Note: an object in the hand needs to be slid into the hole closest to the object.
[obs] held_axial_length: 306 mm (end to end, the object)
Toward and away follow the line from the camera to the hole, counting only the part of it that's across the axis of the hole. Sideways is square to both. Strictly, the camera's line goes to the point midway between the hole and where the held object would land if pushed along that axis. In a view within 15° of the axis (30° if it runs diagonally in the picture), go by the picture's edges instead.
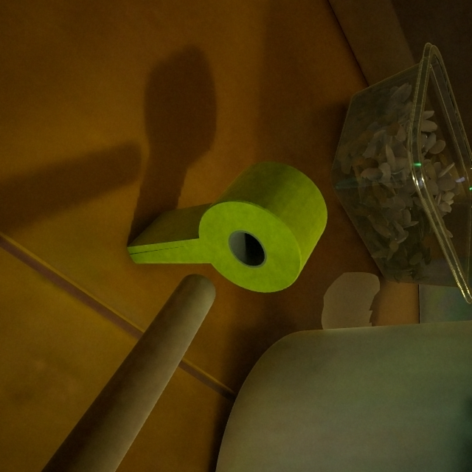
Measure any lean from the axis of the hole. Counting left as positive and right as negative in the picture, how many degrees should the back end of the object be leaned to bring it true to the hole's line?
4.1°
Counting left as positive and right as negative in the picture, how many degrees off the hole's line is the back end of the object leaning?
-4.1°
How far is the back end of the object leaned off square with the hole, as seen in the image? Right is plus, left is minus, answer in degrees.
4.1°
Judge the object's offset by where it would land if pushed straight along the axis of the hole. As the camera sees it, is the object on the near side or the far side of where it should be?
the far side
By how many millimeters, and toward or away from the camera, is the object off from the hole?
6.4 mm away from the camera.
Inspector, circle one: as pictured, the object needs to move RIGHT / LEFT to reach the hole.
Right
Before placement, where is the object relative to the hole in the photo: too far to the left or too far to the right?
It's too far to the left.
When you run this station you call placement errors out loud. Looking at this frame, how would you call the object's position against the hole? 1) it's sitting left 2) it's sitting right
1
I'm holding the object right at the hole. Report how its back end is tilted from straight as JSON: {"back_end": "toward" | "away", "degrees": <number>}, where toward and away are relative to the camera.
{"back_end": "toward", "degrees": 11.0}
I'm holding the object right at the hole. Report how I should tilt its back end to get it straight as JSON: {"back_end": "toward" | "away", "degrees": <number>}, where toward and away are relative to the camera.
{"back_end": "away", "degrees": 11.0}
